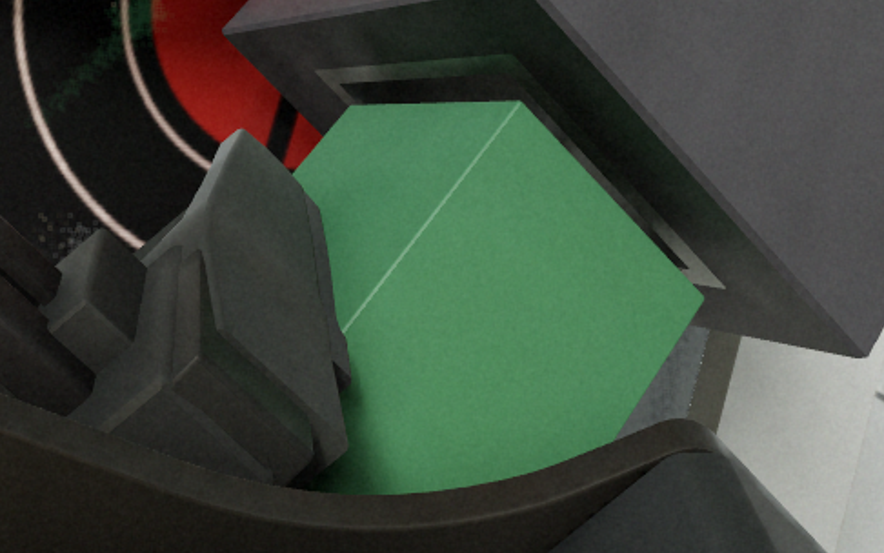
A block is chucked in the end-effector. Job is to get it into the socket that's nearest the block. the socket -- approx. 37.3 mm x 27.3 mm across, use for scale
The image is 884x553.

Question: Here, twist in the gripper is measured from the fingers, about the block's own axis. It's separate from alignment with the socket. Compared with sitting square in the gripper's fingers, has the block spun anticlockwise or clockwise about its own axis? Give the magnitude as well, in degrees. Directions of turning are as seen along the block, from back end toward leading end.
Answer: 2 degrees anticlockwise

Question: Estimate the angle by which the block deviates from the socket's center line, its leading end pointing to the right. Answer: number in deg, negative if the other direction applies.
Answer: 0

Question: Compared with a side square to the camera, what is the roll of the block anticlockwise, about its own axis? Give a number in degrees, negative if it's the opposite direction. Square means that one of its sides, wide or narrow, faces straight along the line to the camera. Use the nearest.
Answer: -25

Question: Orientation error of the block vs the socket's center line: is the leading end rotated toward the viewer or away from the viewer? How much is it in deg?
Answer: 1 degree toward

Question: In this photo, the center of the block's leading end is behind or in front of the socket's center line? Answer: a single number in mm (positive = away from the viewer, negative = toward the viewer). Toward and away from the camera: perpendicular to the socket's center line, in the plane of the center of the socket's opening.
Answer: -6.2

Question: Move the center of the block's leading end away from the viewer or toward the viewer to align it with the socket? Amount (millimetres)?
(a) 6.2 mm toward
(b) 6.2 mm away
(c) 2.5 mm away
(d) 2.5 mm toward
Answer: b

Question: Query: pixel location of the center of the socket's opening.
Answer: (498, 168)

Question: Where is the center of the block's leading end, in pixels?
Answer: (511, 191)

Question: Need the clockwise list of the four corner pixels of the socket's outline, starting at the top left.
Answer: (338, 83), (509, 72), (690, 269), (490, 240)

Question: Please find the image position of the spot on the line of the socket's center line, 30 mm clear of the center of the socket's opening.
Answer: (319, 406)

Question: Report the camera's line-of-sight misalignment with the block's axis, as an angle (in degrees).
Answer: 72

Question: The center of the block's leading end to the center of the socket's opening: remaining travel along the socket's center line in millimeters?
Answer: 3.2 mm

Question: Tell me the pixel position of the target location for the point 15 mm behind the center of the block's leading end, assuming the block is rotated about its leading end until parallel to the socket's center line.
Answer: (422, 312)

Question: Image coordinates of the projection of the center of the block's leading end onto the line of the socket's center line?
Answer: (480, 191)

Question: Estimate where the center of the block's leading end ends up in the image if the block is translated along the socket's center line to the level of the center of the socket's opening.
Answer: (530, 167)
